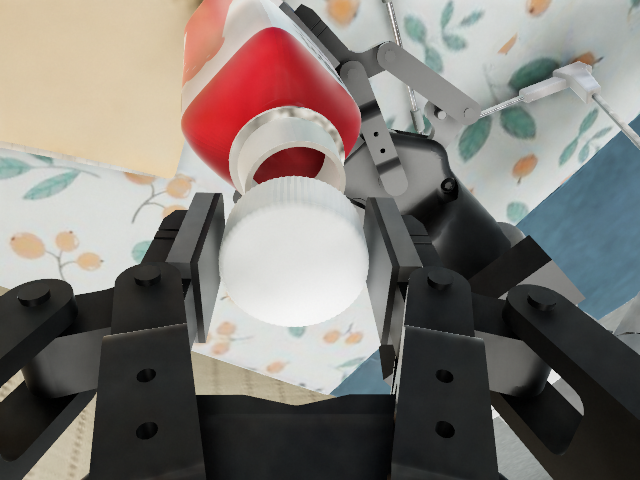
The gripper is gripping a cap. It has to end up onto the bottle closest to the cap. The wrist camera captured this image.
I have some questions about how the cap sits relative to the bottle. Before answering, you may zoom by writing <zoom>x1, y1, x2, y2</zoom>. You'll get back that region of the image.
<zoom>170, 130, 390, 350</zoom>
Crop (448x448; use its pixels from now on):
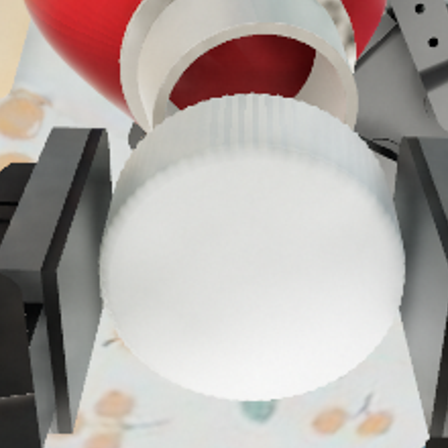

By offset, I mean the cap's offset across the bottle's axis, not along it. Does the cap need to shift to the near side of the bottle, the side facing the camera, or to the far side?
near

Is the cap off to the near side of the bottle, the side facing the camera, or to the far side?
far

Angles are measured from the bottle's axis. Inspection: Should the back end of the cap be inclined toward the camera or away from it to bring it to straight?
The back end should be inclined 10° away from the camera.

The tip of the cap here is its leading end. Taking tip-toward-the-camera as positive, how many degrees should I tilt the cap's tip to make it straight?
10 degrees

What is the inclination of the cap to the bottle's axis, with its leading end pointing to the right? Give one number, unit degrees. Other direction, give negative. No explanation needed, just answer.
8

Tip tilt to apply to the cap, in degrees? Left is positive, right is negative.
+8°
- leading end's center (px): (253, 222)
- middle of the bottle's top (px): (257, 118)
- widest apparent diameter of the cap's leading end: 282 px
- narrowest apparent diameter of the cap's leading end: 243 px
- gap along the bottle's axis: 19.5 mm
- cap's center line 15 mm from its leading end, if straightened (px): (273, 291)
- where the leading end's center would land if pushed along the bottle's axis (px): (231, 148)
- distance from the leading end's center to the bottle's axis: 6.6 mm
